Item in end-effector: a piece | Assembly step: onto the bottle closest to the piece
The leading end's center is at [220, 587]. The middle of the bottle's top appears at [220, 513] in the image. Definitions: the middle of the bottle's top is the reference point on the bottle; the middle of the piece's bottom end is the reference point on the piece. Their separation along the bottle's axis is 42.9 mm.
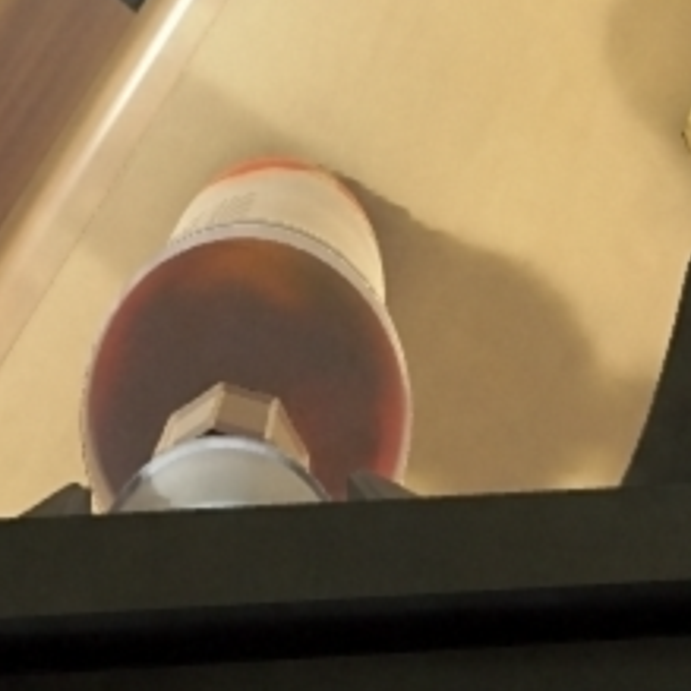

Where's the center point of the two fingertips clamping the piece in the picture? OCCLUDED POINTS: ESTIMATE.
[210, 513]
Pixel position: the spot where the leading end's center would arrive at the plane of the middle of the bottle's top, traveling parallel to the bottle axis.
[247, 464]
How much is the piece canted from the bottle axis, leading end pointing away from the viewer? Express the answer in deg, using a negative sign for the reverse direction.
3
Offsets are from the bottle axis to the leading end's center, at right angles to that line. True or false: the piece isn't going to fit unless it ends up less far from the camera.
False
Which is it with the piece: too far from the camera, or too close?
Too close to the camera, 7.4 mm.
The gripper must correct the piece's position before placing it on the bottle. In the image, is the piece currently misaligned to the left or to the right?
To the right
